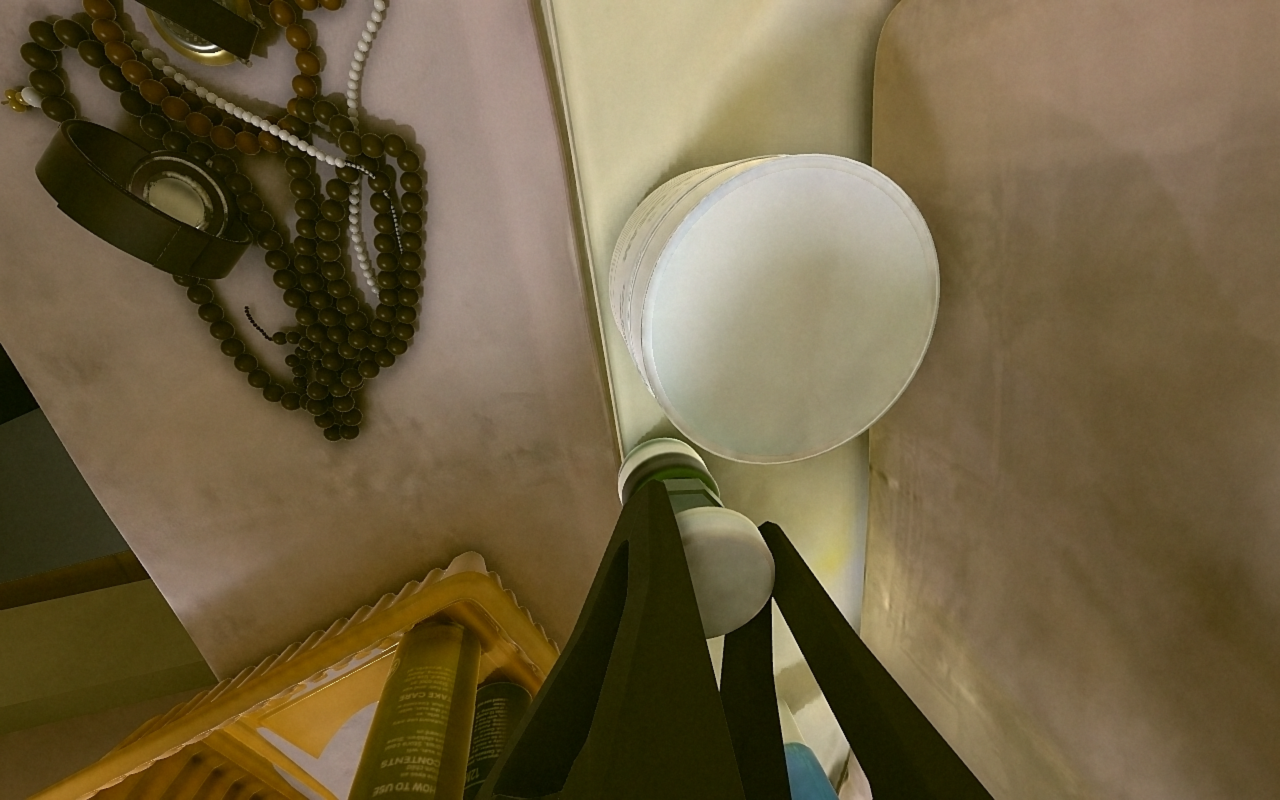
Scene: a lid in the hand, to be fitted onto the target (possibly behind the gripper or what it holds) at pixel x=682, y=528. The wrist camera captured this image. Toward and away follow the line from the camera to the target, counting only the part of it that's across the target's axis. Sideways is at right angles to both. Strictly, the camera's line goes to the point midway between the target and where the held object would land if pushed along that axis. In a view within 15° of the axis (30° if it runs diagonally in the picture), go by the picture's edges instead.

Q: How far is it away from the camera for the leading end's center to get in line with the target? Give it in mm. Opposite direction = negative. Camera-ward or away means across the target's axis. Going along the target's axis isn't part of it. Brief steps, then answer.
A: Leading end at [698, 562], target at [682, 528]
Gap along the axis ≈ 23.5 mm
Pushed straight on, it lands at [674, 507]
Its miss has a component of 22.3 px toward the camera
Scale that way ≈ 2.88 px/mm
Offset = 22.3 / 2.88 = 7.7 mm
So: 7.7

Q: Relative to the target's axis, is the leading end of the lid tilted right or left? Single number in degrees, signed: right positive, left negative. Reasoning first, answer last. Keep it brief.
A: Leading end at [698, 562]
10 mm back along its center line: [709, 593]
If it were straight, that would be at [710, 591]
The difference has a component of 1.7 px left
At about 4.5 px/mm, that's 1.7 / 4.5 = 0.4 mm
Its back end leans asin(0.4 / 10) = 2° that way, so its leading end points right
So: 2

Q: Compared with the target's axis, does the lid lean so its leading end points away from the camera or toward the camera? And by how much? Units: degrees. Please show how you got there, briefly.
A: If it were straight, the lid would be seen about 42° from end-on
It's seen about 44° from end-on
Its back end leans 44 - 42 = 2° away from the camera, so its leading end points toward the camera
So: toward, 2°
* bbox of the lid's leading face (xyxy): [630, 505, 763, 613]
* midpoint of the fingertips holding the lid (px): [702, 513]
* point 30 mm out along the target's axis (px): [714, 604]
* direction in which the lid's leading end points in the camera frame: [-0.16, -0.41, 0.90]
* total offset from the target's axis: 7.8 mm
